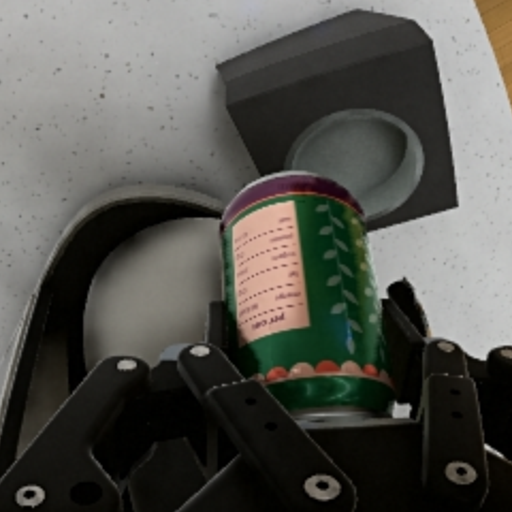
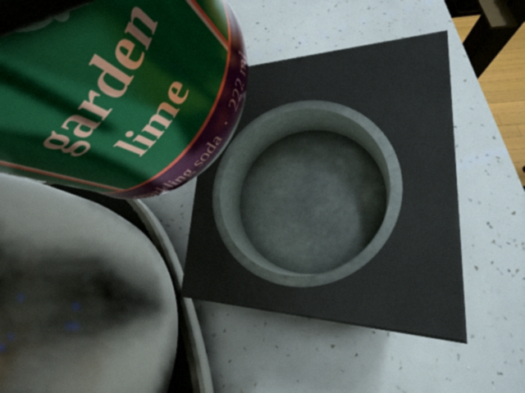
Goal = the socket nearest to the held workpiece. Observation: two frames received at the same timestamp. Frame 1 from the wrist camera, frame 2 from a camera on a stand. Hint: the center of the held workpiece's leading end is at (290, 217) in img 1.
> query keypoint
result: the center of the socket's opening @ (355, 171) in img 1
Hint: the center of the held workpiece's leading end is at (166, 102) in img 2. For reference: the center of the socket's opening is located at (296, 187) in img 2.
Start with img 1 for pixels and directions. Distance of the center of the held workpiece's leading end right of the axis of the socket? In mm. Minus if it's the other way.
-32
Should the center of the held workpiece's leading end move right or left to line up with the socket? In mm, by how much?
right, 32 mm
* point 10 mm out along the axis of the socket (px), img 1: (359, 184)
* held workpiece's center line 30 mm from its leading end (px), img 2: (55, 29)
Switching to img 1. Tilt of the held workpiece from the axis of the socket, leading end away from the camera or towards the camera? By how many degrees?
towards, 4.8°
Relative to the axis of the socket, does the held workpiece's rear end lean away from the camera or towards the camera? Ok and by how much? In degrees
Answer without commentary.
away, 4.8°
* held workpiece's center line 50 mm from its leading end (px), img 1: (303, 325)
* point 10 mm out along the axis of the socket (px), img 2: (288, 179)
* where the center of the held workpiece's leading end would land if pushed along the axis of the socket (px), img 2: (226, 150)
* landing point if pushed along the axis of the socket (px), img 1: (284, 164)
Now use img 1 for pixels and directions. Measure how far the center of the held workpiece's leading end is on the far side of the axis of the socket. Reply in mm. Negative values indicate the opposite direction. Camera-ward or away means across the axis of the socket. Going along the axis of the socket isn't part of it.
-12
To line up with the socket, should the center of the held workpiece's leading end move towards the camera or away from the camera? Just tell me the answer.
away
